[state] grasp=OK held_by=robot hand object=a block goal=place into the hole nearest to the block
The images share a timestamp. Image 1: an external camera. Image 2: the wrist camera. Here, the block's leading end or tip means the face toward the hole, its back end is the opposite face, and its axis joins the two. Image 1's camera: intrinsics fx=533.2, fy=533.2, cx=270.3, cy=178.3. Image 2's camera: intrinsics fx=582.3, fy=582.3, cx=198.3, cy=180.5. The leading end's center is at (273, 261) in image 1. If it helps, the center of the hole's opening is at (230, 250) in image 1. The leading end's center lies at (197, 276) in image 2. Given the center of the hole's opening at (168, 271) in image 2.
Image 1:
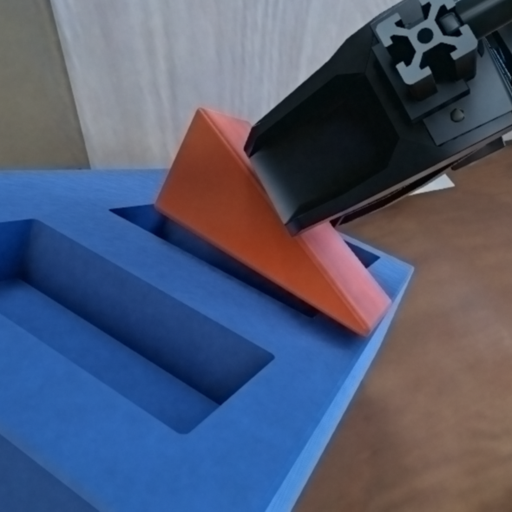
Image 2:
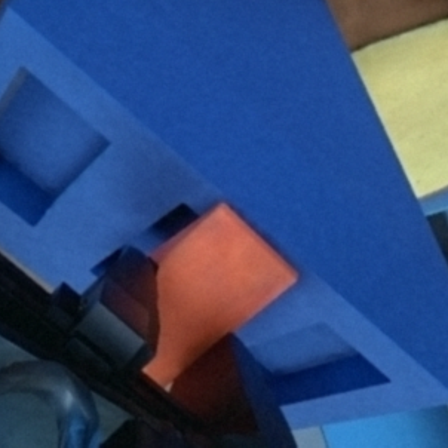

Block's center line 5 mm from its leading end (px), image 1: (282, 243)
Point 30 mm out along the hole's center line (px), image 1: (271, 143)
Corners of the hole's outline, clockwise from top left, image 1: (106, 209), (171, 201), (346, 289), (314, 319)
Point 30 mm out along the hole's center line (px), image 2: (124, 352)
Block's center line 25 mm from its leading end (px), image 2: (162, 344)
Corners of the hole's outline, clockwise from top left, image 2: (88, 270), (183, 202), (264, 271), (156, 323)
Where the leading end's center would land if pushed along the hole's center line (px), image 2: (202, 266)
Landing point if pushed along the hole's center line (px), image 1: (267, 276)
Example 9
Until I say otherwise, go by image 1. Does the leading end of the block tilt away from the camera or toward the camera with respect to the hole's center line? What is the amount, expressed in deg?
Toward, 1 deg
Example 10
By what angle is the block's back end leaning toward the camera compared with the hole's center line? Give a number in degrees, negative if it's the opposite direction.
-1
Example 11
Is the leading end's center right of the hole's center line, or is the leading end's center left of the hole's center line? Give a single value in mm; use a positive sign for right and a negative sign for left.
+11
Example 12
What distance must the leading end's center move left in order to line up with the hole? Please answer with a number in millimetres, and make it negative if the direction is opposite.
+11
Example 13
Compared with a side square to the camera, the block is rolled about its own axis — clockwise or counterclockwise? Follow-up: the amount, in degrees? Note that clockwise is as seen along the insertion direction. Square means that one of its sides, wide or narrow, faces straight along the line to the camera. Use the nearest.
Clockwise, 14 deg
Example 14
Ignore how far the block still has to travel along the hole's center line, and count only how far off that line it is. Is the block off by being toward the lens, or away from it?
Toward the lens, 8 mm.
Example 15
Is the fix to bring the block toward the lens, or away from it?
Away from the lens, 8 mm.
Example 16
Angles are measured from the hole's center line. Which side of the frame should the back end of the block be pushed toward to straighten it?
Left
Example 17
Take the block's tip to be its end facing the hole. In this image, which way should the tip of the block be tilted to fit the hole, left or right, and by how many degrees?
Right, 5 degrees
